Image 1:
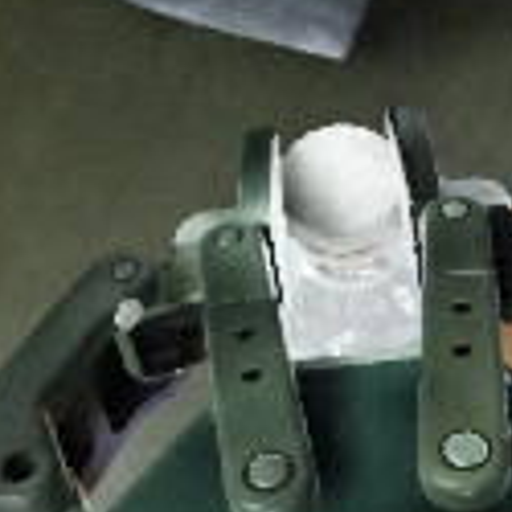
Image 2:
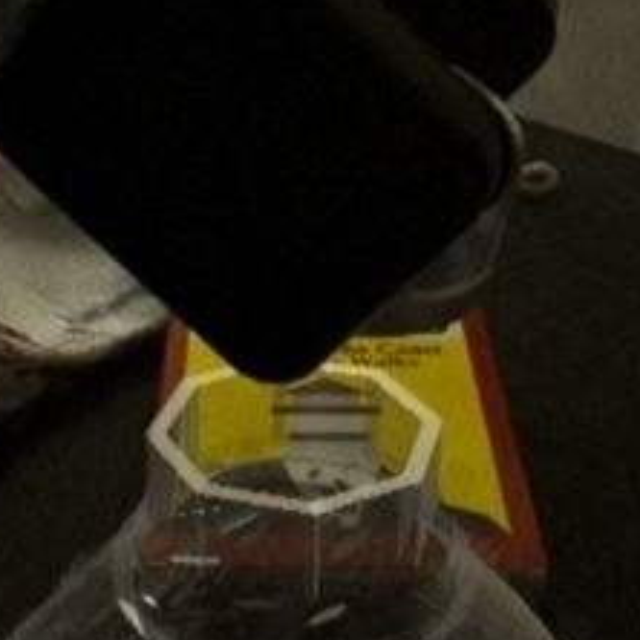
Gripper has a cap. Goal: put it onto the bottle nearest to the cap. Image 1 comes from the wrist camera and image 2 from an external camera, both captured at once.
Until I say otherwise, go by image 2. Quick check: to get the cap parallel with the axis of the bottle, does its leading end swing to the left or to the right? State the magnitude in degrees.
13 deg right
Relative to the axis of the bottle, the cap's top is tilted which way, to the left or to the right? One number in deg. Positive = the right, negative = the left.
13
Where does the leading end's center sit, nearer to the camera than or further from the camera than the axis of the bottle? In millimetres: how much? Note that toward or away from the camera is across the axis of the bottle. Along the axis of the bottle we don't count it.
0.3 mm further
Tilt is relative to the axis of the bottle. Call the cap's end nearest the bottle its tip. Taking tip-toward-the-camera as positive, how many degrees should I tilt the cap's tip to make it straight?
3 degrees
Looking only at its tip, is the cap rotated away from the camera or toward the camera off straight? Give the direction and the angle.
Away from the camera, 3°
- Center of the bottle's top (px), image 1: (347, 221)
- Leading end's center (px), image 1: (343, 204)
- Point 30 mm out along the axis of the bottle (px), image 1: (342, 185)
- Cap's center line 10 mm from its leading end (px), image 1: (340, 182)
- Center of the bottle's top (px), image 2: (295, 427)
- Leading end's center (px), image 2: (297, 232)
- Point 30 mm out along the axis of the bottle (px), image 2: (303, 56)
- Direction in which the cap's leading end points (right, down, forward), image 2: [-0.22, 0.85, 0.47]
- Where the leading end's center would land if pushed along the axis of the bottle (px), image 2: (293, 425)
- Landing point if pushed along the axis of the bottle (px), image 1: (346, 222)
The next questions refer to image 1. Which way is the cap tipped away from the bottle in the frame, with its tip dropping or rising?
dropping
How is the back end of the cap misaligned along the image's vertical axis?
Tilted up
